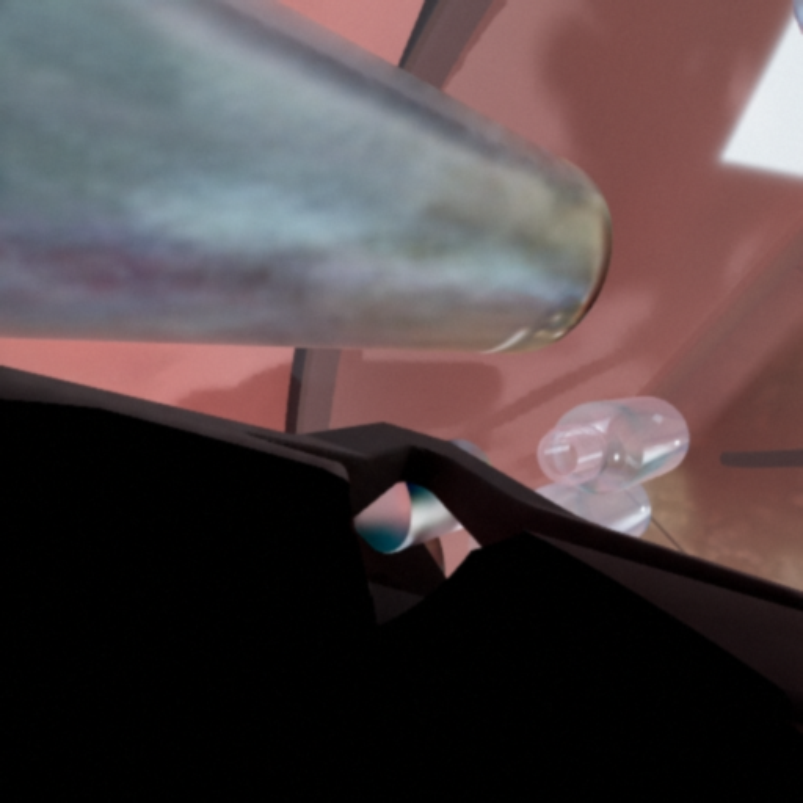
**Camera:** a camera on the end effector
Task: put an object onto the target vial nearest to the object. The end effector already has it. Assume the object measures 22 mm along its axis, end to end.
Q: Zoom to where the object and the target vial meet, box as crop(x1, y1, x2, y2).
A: crop(310, 270, 640, 600)
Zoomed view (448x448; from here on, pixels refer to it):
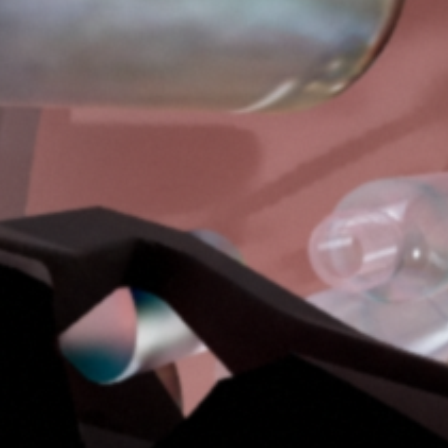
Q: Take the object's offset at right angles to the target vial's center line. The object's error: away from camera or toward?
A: Away from the camera.
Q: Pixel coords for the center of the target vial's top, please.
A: (340, 253)
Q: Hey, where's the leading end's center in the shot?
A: (205, 287)
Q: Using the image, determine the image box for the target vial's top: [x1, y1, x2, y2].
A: [308, 217, 374, 289]
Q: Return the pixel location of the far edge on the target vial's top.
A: (308, 260)
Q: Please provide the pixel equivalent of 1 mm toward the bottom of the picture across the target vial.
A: 6.1
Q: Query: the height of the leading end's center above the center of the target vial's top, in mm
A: 30 mm
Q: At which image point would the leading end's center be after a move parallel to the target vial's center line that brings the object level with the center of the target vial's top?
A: (315, 260)
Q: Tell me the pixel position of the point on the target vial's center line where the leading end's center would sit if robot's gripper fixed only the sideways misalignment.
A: (231, 279)
